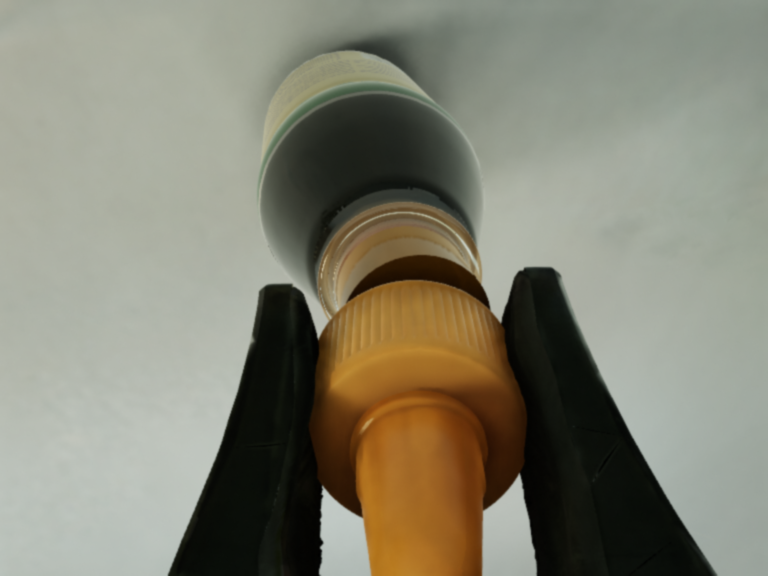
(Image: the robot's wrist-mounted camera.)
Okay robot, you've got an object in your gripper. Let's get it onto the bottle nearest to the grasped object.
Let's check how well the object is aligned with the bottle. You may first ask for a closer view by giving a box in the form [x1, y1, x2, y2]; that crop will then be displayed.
[180, 136, 620, 576]
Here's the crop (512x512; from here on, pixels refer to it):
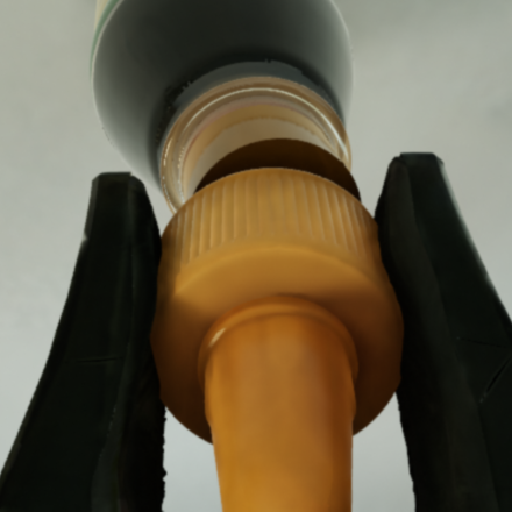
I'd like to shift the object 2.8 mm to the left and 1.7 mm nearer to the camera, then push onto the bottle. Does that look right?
No. That move goes the wrong way. Swing the object's tail end 7 deg to the right, pivoting on its leading end. Move the object 2.8 mm to the right and 1.7 mm nearer to the camera. Then guide it straight on.
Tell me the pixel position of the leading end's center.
(271,272)
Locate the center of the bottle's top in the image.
(275,221)
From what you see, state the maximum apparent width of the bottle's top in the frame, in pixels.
177 px
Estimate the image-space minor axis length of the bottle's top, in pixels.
155 px
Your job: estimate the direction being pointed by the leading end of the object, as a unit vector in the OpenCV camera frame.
[0.00, -0.42, 0.91]
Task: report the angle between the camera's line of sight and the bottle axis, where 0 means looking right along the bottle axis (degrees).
28 deg
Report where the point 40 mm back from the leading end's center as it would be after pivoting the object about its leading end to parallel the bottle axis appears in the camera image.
(339,488)
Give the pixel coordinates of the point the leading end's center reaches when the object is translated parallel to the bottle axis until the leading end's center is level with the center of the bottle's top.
(260,237)
